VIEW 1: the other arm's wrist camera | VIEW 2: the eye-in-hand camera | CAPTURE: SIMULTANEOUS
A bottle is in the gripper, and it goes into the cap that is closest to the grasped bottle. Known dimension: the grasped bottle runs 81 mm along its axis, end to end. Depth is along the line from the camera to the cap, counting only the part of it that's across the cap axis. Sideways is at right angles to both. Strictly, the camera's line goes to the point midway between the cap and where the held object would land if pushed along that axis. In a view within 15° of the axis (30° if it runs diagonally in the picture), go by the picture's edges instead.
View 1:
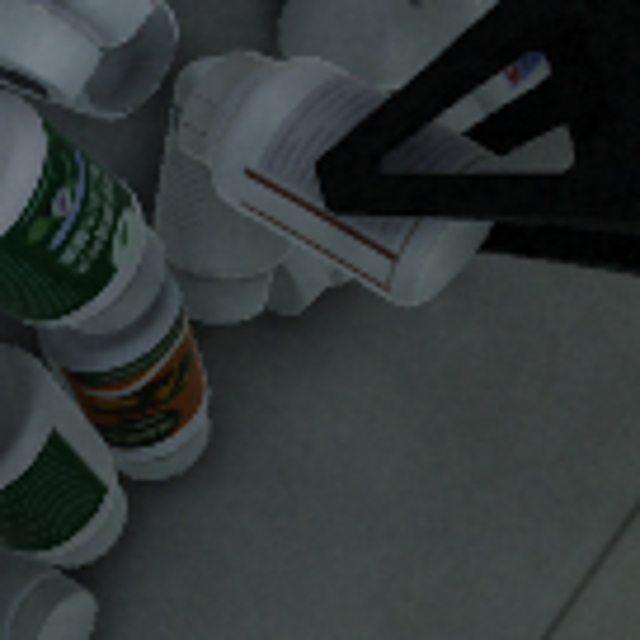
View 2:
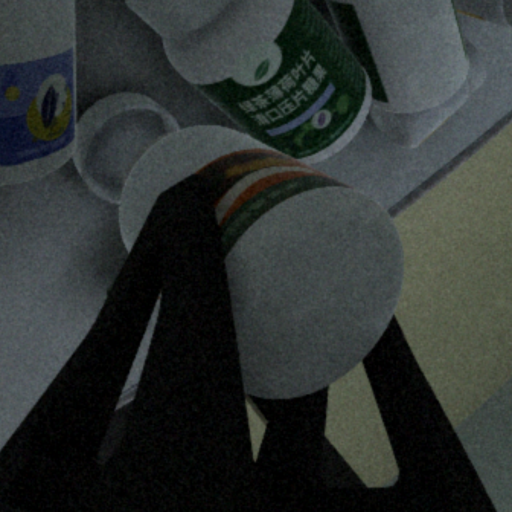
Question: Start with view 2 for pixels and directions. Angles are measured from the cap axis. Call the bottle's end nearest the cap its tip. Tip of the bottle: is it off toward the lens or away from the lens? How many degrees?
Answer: Away from the lens, 8°
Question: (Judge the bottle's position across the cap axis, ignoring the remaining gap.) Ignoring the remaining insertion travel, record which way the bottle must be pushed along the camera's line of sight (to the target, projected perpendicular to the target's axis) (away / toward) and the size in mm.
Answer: Away, 4 mm
